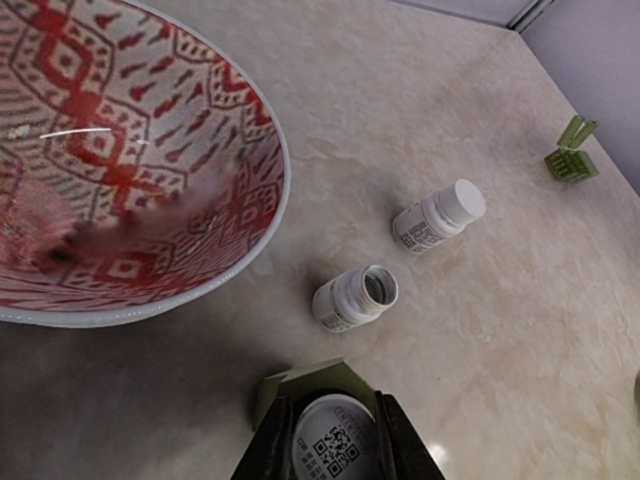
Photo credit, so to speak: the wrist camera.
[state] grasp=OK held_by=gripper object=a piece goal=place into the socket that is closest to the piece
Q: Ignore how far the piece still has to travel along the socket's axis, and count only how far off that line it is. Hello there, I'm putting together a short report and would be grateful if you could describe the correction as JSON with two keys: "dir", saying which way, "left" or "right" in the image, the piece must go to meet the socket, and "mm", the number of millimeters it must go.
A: {"dir": "left", "mm": 2}
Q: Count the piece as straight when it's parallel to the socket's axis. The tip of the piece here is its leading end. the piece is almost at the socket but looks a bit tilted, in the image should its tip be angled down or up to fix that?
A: its tip should be angled up.
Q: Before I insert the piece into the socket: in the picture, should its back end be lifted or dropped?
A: Dropped
